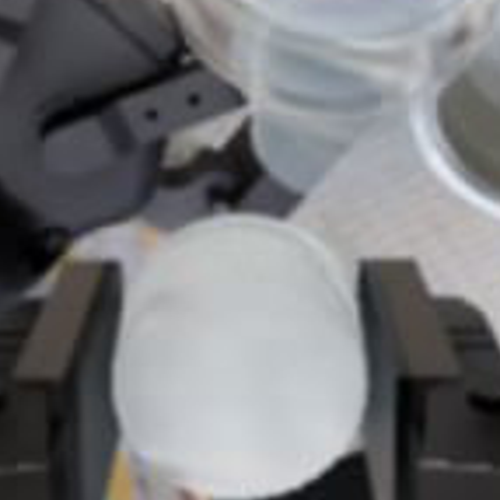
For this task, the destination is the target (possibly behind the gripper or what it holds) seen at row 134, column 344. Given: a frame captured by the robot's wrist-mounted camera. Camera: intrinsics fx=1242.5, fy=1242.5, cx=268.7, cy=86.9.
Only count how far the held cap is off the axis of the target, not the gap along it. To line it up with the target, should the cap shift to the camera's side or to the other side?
the camera's side
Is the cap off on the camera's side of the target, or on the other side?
the other side
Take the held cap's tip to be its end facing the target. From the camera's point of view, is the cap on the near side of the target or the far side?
The far side.
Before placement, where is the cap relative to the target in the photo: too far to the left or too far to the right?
It's too far to the left.
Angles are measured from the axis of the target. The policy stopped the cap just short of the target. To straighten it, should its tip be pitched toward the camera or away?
Its tip should be pitched toward the camera.
